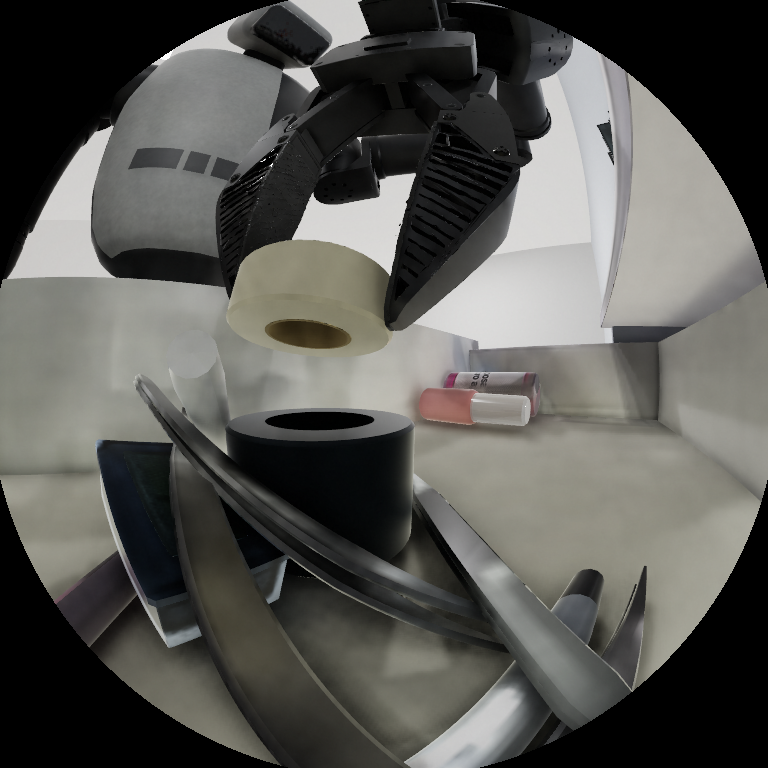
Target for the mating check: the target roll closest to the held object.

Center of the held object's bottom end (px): [307, 336]
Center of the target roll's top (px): [319, 418]
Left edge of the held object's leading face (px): [228, 328]
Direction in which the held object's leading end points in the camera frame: [-0.06, 0.98, -0.17]
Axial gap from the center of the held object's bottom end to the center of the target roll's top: 23.5 mm
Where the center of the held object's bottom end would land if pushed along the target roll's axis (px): [308, 419]
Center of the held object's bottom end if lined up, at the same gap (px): [319, 337]

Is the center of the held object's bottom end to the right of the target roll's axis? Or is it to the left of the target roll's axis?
Left

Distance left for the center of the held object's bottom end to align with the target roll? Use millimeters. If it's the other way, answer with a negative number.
-3.3

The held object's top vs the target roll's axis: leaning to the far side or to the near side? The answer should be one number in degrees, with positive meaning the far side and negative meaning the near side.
10

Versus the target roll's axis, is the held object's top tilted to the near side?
No

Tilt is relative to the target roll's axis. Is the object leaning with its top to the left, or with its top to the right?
Top to the right

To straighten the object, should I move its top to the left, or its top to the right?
Top to the left
